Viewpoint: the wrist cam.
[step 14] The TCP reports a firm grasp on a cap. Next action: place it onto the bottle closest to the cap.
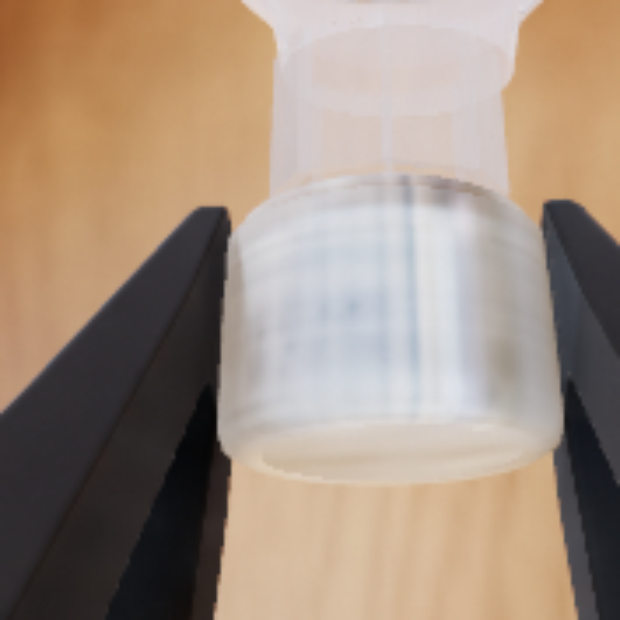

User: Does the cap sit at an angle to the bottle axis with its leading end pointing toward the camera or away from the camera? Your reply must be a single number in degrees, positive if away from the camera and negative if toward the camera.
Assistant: 8
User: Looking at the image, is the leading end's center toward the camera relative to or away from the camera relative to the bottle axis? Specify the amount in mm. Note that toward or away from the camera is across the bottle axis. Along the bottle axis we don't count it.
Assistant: 4.8 mm toward
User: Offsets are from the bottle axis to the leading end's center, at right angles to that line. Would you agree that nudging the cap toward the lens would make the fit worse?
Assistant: Yes
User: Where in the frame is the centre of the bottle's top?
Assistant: [388, 197]
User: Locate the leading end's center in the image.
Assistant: [384, 232]
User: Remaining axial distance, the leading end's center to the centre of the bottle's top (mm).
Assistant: 4.8 mm
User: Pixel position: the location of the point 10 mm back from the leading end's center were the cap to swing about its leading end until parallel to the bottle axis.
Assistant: [386, 344]
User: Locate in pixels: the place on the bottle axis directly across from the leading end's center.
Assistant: [389, 244]
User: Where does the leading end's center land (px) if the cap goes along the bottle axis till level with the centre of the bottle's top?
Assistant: [384, 182]
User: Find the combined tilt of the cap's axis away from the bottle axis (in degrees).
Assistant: 8
